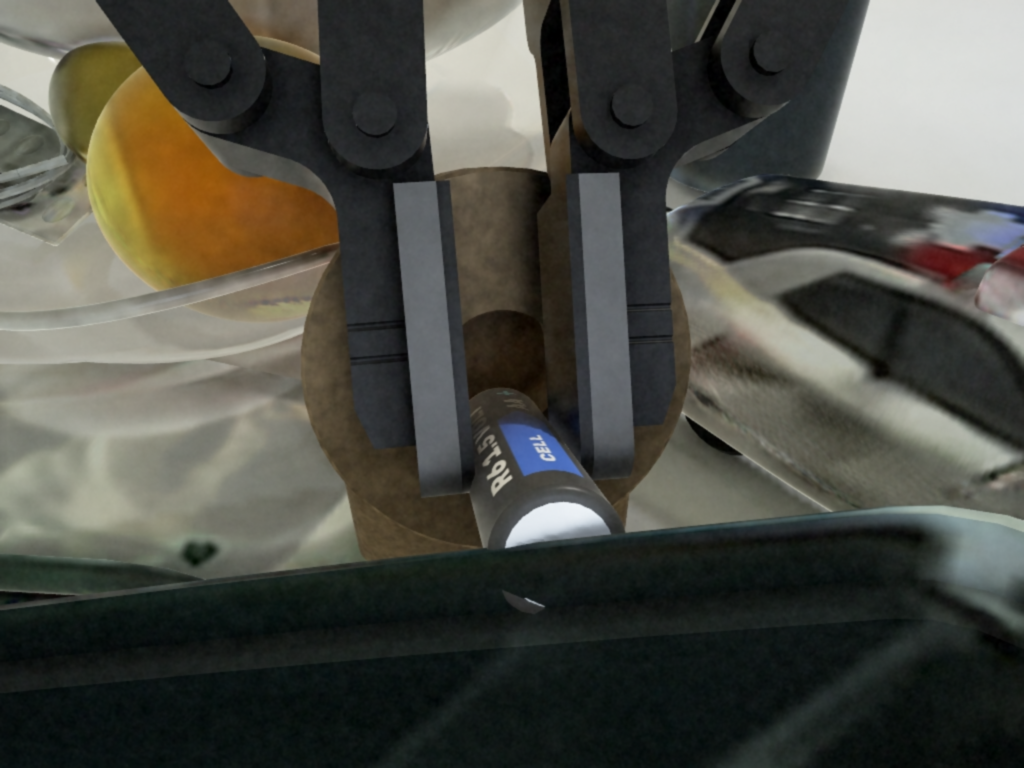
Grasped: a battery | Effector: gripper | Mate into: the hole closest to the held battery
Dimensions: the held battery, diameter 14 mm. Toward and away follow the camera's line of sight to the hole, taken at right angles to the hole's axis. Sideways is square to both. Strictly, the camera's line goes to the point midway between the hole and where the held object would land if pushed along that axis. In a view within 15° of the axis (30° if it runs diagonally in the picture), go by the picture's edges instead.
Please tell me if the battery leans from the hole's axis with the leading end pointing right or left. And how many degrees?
2° left

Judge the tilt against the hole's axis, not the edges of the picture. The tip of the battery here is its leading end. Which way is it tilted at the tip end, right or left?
left

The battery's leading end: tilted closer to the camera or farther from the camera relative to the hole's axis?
farther

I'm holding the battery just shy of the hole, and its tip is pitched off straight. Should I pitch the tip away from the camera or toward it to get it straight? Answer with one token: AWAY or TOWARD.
TOWARD

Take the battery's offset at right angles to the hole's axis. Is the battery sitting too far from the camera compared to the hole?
Yes

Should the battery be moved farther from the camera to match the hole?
No

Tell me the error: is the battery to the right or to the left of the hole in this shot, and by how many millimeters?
To the left, 4.1 millimeters
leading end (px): (498, 429)
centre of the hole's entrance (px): (502, 370)
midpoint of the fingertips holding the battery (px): (514, 422)
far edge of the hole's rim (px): (524, 424)
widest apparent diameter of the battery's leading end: 89 px
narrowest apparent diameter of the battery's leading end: 85 px
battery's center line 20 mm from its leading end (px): (516, 466)
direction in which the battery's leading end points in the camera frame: [-0.14, -0.19, 0.97]
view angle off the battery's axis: 16°

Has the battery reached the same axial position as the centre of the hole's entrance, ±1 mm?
no
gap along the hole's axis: 0.0055 m
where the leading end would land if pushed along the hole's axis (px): (495, 418)
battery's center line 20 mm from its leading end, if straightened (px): (516, 476)
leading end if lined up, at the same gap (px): (506, 379)
